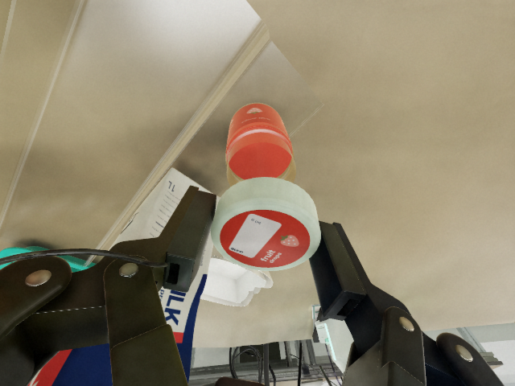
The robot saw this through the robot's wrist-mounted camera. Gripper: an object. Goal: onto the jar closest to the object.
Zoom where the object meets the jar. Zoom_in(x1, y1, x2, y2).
zoom_in(180, 100, 380, 300)
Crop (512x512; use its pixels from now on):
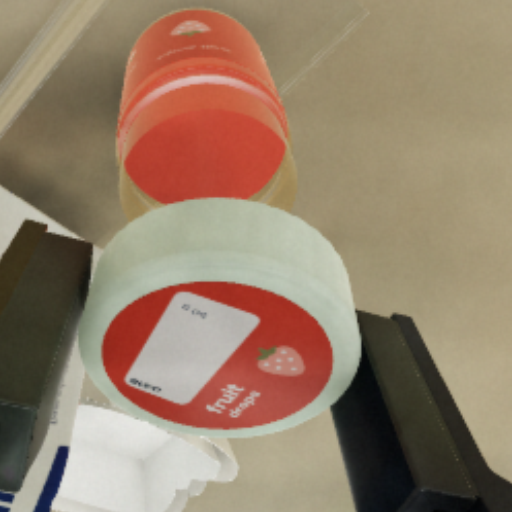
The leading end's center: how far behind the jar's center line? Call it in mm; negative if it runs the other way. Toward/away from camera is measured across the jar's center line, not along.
4.4
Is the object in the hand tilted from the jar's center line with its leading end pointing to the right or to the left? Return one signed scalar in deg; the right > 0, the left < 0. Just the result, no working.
7
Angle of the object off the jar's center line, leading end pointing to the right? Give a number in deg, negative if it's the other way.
7
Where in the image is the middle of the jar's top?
(208, 192)
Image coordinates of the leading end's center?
(219, 300)
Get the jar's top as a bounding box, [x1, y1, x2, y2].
[119, 110, 297, 260]
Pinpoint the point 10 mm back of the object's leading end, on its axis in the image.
(218, 334)
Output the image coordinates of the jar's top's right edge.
(298, 181)
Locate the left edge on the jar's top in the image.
(119, 203)
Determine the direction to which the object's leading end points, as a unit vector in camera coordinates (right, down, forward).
[0.06, -0.63, 0.78]
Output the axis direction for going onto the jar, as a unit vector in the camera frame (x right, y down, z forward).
[-0.06, -0.62, 0.78]
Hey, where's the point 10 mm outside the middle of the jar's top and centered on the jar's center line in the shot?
(211, 214)
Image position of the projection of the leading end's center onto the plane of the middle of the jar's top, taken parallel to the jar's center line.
(208, 206)
